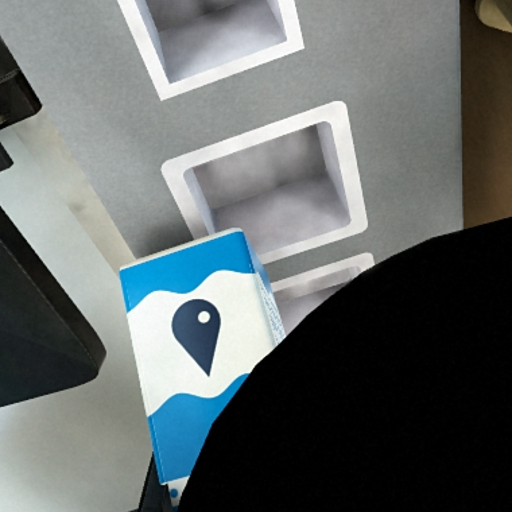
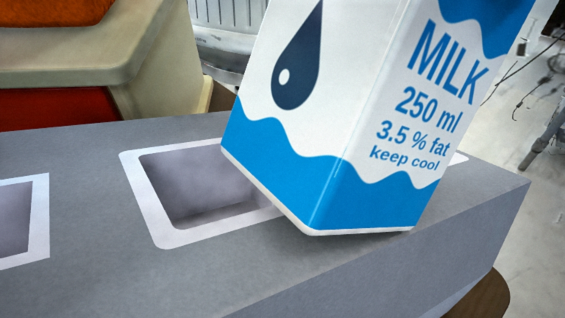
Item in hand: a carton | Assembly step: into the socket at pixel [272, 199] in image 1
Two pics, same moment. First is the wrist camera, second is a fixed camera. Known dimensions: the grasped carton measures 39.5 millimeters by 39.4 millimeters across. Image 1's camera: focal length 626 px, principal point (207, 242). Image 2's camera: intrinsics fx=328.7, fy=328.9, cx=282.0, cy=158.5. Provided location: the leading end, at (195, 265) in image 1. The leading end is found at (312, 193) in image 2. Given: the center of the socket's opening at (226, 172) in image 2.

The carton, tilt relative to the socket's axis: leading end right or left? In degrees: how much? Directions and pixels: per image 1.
1° left
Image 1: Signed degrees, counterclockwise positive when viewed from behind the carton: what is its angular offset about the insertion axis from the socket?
+2
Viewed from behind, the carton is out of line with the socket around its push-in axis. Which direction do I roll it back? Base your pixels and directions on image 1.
Clockwise
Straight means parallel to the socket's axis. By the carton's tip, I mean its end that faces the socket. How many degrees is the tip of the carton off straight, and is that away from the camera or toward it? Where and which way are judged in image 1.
19°, toward the camera
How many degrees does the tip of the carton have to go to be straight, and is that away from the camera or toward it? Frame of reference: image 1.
19°, away from the camera
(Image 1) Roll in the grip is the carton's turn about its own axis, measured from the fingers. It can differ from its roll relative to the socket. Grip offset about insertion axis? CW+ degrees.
-2°
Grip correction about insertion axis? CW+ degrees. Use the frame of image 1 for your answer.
+2°
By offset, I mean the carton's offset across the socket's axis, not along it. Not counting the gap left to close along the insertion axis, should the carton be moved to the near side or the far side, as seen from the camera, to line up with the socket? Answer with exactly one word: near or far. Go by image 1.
near
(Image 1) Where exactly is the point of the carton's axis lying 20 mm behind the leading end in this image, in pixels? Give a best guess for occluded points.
(209, 323)
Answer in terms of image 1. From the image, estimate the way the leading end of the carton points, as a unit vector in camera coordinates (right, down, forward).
[-0.23, -0.87, 0.44]
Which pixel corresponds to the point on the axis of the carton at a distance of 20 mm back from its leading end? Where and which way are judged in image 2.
(344, 120)
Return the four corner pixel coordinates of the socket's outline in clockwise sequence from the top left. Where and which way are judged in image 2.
(136, 155), (256, 137), (326, 190), (175, 232)
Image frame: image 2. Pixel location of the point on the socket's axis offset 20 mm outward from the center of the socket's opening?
(227, 111)
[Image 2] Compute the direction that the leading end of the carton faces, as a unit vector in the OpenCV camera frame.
[-0.36, 0.90, 0.25]
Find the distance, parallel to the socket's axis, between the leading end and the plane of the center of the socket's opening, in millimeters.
6.3 mm
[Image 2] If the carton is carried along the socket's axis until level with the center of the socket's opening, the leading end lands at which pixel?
(309, 213)
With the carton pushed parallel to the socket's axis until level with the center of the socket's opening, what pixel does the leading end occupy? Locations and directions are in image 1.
(192, 251)
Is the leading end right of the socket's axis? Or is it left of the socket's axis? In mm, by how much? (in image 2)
24.6 mm right
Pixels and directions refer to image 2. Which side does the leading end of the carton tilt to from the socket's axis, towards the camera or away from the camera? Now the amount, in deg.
9° towards
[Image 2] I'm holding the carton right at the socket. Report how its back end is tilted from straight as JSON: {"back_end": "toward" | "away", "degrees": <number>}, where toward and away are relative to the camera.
{"back_end": "away", "degrees": 9}
